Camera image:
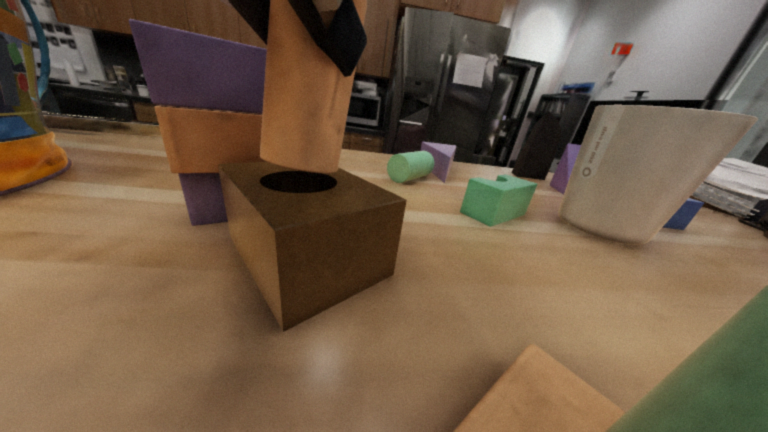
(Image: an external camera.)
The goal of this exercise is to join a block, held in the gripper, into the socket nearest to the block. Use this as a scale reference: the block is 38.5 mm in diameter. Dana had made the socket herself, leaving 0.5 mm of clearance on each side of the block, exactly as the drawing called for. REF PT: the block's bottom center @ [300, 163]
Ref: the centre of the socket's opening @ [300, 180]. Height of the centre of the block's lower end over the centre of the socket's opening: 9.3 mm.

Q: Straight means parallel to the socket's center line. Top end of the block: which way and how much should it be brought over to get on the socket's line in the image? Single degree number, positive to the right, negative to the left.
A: -8°
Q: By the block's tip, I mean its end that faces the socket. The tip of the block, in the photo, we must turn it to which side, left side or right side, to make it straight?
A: right
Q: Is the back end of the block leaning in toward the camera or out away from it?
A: away
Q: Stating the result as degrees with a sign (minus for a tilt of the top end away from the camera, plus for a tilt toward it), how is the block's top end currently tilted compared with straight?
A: -3°
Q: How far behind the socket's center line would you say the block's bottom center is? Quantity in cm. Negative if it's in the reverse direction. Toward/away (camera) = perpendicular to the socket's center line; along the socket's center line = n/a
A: 0.01
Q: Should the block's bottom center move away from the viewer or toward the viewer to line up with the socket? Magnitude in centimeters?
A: 0.01 cm toward
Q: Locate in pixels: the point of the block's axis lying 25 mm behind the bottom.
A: [307, 113]
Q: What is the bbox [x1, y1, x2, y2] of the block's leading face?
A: [259, 154, 337, 173]
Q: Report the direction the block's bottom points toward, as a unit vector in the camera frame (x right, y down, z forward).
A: [-0.24, 0.92, 0.32]
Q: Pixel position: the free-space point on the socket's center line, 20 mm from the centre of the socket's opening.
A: [299, 142]
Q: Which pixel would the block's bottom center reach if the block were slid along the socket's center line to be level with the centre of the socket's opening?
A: [301, 180]
